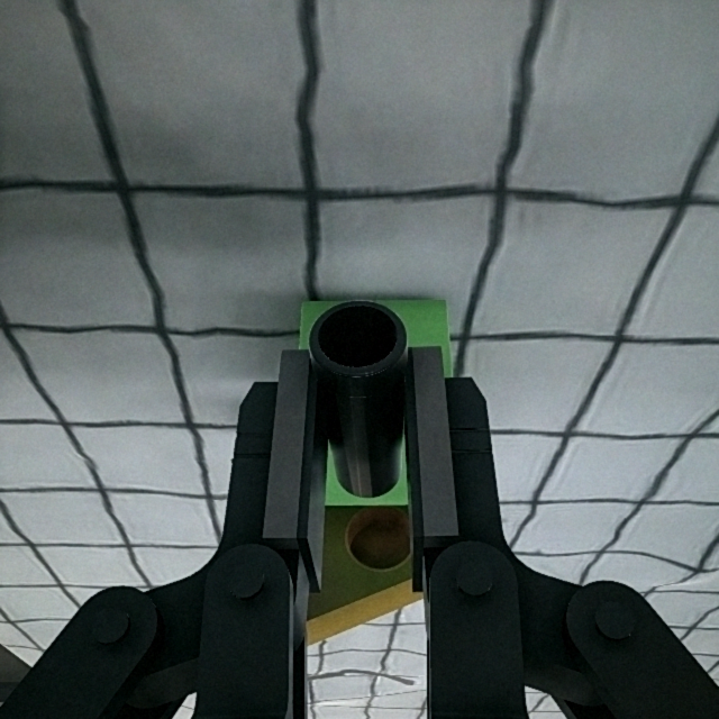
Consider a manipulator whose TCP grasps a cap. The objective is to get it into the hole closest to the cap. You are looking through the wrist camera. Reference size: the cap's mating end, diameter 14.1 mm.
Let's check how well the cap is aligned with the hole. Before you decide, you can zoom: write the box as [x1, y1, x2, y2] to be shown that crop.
[180, 190, 610, 620]
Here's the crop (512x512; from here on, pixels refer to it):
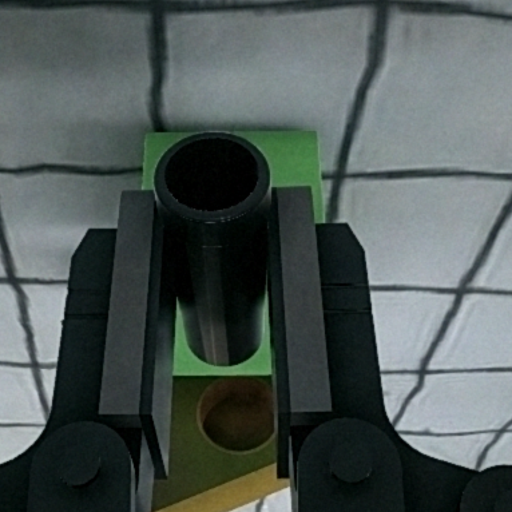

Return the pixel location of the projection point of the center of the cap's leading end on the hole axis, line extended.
(234, 310)

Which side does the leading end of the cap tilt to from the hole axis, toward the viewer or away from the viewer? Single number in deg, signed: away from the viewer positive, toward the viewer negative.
-2

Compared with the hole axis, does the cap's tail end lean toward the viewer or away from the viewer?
Away

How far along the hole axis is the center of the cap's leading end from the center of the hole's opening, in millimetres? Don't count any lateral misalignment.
45.0 mm

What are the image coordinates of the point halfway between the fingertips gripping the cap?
(219, 260)

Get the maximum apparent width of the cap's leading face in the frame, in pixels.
79 px

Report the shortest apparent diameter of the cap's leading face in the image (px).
69 px

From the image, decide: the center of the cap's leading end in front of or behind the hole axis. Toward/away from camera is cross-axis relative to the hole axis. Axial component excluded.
In front

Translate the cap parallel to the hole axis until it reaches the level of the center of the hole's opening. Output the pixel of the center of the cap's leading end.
(231, 432)

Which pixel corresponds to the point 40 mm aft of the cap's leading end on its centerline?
(212, 189)

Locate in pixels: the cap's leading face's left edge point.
(185, 335)

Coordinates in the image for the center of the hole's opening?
(239, 412)

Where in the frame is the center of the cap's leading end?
(224, 333)

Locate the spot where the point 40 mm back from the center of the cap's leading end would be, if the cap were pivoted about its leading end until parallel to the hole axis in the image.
(215, 197)

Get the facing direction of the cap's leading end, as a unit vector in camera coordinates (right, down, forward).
[0.05, 0.61, 0.79]
